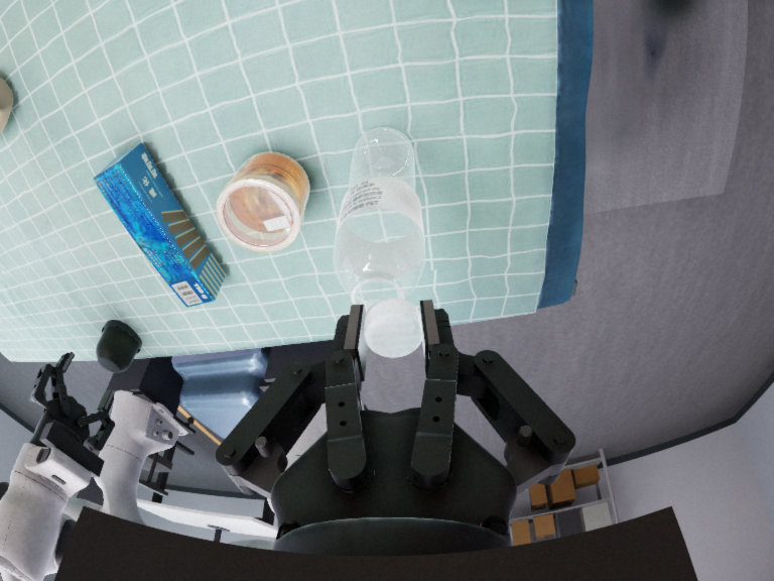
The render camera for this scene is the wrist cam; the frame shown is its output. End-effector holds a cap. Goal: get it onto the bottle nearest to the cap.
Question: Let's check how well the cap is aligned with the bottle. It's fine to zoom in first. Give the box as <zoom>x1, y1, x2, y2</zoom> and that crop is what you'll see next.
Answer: <zoom>350, 270, 480, 400</zoom>
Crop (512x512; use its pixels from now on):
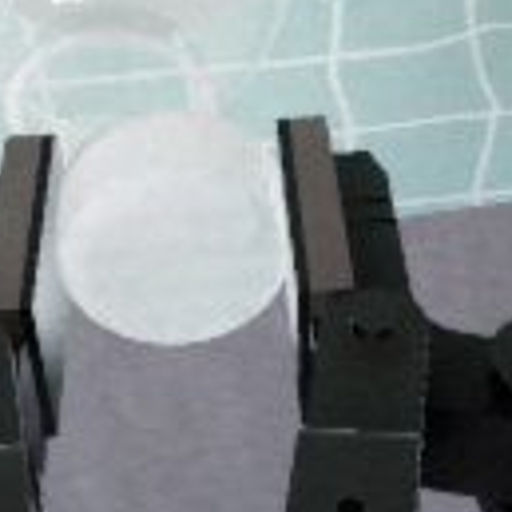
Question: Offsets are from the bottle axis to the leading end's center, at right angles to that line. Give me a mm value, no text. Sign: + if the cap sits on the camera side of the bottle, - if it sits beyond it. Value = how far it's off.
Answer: 2.0
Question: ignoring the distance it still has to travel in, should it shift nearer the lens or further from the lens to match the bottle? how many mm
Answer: further from the lens, 2.0 mm
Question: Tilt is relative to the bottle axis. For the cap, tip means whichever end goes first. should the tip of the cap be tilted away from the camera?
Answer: no
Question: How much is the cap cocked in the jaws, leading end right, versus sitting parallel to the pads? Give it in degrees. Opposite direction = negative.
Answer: -1
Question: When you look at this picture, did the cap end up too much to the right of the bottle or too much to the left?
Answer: right
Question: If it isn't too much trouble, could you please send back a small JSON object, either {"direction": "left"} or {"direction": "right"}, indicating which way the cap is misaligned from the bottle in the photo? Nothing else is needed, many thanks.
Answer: {"direction": "right"}
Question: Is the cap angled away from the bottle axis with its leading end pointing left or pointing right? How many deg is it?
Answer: 0 deg
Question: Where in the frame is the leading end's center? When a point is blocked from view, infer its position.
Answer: (171, 197)
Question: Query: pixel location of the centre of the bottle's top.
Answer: (107, 179)
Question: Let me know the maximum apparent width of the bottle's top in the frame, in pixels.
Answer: 188 px
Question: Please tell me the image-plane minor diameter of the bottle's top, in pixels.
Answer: 124 px
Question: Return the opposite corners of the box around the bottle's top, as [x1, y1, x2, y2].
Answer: [13, 114, 201, 239]
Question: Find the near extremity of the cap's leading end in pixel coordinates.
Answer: (174, 105)
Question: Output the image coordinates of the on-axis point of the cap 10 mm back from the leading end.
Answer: (172, 245)
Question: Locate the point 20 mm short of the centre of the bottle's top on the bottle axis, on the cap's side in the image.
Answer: (102, 295)
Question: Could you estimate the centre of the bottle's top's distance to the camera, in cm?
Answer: 20.8 cm
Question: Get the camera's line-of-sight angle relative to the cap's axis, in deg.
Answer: 39 deg
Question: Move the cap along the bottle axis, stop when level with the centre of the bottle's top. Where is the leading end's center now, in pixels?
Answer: (171, 171)
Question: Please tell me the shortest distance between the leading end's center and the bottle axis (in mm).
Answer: 9.1 mm
